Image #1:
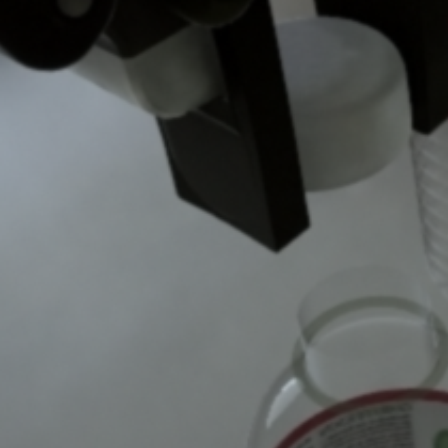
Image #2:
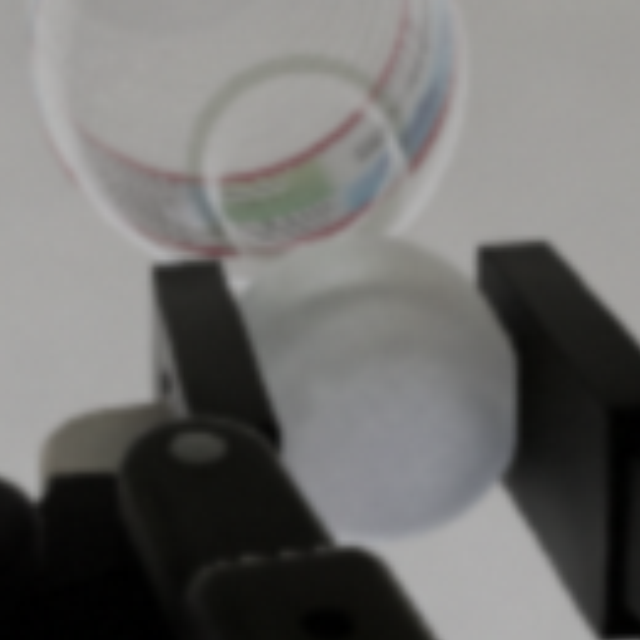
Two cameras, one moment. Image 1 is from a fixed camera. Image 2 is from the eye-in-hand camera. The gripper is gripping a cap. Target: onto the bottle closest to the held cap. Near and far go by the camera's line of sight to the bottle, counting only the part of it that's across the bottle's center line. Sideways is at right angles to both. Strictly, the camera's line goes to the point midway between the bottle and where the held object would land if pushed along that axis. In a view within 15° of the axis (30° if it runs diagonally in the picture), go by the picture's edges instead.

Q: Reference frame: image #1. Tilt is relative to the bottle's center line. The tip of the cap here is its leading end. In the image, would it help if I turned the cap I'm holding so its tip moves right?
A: Yes

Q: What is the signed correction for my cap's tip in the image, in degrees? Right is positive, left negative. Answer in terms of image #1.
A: 1.8°

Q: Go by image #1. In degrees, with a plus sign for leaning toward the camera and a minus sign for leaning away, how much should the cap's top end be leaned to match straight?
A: -1.6°

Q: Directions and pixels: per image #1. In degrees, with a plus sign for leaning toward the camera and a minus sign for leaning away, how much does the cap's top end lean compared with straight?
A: +1.6°

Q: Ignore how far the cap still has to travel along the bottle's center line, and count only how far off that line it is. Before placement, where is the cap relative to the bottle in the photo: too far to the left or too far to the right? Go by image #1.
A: It's too far to the left.

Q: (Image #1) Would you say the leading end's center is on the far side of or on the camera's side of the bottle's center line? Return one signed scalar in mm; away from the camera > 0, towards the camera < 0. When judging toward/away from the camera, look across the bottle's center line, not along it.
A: 5

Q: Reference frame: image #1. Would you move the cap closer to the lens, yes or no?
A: Yes

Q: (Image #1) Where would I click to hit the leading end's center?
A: (316,132)

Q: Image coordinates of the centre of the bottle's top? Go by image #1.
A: (363,310)

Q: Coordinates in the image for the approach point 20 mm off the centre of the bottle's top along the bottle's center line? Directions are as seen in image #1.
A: (345,219)

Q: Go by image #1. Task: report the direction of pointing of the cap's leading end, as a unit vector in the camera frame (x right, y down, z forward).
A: [0.04, 0.66, 0.75]

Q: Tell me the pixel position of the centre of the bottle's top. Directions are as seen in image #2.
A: (314,194)

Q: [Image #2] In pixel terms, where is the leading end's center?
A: (355,366)

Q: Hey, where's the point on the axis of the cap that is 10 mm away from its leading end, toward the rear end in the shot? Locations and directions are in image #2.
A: (377,412)

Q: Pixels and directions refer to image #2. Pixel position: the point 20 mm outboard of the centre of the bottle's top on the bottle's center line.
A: (350,263)

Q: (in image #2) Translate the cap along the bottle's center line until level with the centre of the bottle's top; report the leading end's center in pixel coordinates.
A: (296,237)

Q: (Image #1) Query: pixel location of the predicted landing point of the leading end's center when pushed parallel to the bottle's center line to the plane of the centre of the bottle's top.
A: (349,290)

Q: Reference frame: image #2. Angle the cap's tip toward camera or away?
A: toward
